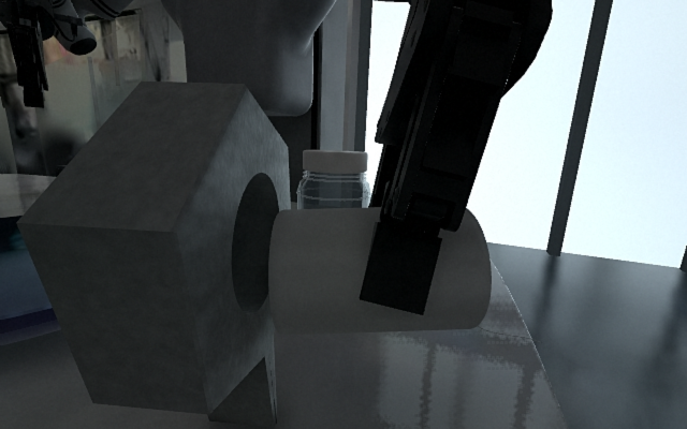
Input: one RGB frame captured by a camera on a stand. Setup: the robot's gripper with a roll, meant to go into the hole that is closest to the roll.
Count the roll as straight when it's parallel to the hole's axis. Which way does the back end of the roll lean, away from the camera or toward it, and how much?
Away from the camera, 4 degrees.
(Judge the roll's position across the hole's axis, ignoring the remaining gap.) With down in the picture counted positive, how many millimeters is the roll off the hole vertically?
8.5 mm
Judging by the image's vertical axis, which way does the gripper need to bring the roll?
Up
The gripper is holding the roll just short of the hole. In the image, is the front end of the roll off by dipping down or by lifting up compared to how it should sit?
down
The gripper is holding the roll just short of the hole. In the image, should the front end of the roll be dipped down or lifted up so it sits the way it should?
up
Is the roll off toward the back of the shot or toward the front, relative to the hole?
Toward the back
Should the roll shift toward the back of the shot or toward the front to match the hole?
Toward the front
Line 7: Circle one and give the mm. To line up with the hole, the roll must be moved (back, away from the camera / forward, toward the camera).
Forward, toward the camera, 10.1 mm
